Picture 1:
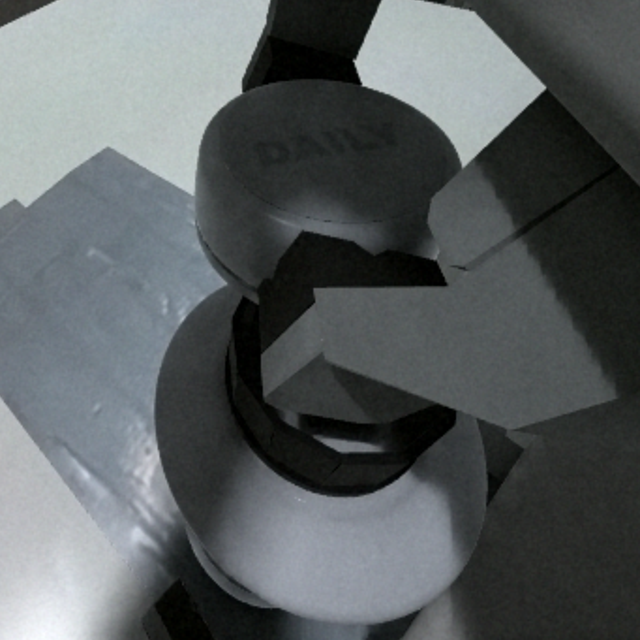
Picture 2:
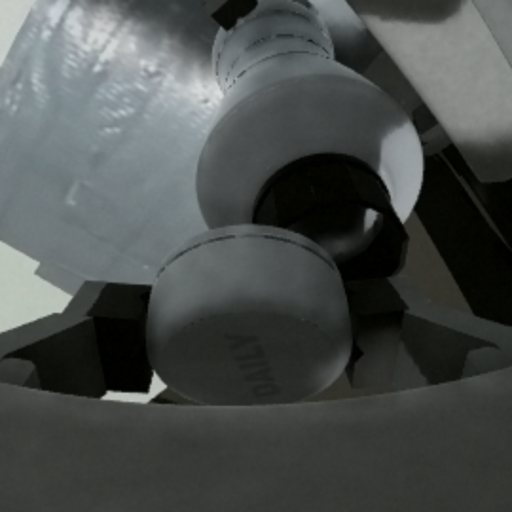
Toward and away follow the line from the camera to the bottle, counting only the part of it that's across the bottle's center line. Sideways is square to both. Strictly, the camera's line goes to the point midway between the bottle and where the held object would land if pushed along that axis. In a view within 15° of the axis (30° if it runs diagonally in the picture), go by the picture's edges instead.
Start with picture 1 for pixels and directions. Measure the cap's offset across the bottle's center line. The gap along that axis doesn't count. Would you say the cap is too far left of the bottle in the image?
Yes

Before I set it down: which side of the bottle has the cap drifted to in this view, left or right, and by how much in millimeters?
Left, 11.5 millimeters

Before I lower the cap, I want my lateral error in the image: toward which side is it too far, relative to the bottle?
The left.

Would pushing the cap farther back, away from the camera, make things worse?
Yes
